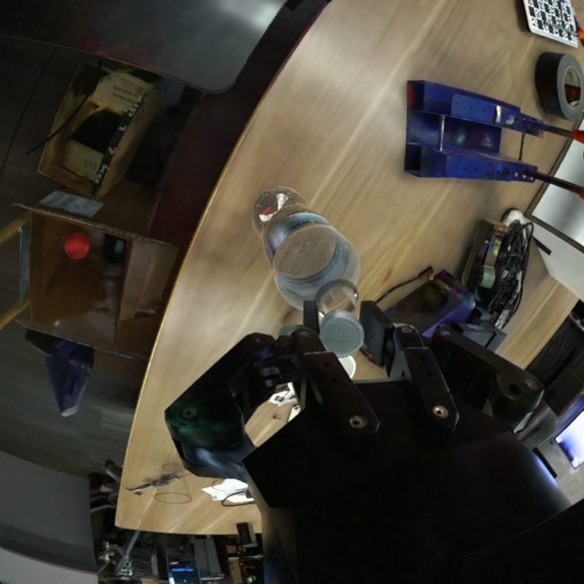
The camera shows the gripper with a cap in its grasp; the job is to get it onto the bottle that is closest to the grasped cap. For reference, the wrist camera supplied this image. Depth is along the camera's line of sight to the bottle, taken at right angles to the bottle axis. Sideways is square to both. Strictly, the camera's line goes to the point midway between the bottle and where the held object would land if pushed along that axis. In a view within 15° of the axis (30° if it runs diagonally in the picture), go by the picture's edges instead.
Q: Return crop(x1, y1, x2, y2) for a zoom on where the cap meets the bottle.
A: crop(270, 250, 370, 350)
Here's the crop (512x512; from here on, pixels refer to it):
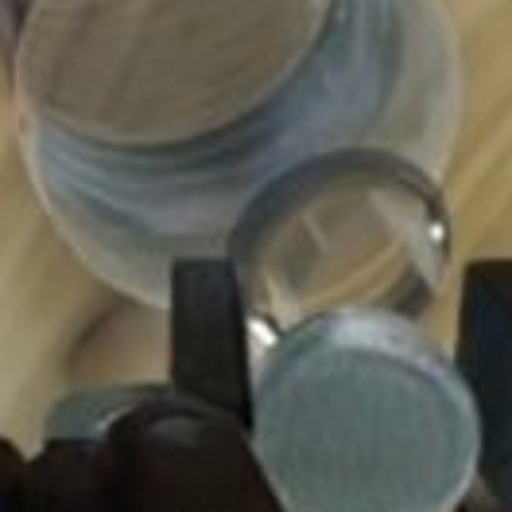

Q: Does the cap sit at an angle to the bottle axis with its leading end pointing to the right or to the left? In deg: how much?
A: right, 2°

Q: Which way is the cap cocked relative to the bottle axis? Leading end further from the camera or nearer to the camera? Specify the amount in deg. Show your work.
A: If it were straight, the cap would be seen about 47° from end-on
It's seen about 30° from end-on
Its tail end leans 47 - 30 = 17° nearer to the camera, so its leading end points further from the camera
So: further, 17°

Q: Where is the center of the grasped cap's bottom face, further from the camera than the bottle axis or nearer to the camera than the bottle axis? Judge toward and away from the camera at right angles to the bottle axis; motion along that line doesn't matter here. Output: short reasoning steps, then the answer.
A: Leading end at (350, 413), bottle at (369, 301)
Gap along the axis ≈ 11.9 mm
Pushed straight on, it lands at (315, 348)
Its miss has a component of 13.0 px further from the camera
Scale that way ≈ 6.06 px/mm
Offset = 13.0 / 6.06 = 2.1 mm
So: further

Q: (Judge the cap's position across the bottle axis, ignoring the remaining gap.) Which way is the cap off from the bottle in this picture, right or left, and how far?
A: Left, 8.2 mm

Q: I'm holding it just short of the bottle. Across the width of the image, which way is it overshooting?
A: To the left.

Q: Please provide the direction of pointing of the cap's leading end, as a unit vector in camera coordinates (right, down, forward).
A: [-0.05, -0.34, 0.94]
